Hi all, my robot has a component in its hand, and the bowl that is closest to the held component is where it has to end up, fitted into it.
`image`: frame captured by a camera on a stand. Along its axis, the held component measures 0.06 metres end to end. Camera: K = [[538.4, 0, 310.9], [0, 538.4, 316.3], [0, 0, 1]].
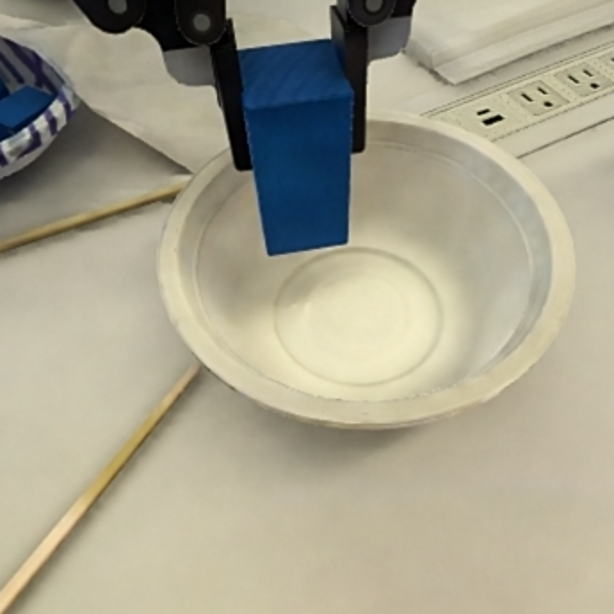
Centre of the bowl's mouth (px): (361, 233)
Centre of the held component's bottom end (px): (301, 222)
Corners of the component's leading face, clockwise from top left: (256, 200), (332, 189), (349, 245), (266, 258)
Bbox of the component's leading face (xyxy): [256, 189, 349, 258]
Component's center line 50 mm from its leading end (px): (292, 103)
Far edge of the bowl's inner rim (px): (355, 119)
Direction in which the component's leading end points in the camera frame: [0.03, 0.56, 0.83]
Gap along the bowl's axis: 7.0 mm
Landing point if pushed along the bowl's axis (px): (302, 235)
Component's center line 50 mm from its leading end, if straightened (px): (292, 103)
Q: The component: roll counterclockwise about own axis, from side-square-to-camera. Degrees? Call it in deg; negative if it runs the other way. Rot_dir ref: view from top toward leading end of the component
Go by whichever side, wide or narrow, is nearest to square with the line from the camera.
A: 6.7
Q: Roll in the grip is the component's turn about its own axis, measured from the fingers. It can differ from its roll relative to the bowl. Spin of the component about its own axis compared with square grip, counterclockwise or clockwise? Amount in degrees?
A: Counterclockwise, 0.8 degrees
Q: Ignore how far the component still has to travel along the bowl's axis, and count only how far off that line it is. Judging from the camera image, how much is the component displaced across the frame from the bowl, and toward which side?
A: 22.8 mm toward the left
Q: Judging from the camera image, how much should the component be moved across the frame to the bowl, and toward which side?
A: 22.8 mm toward the right
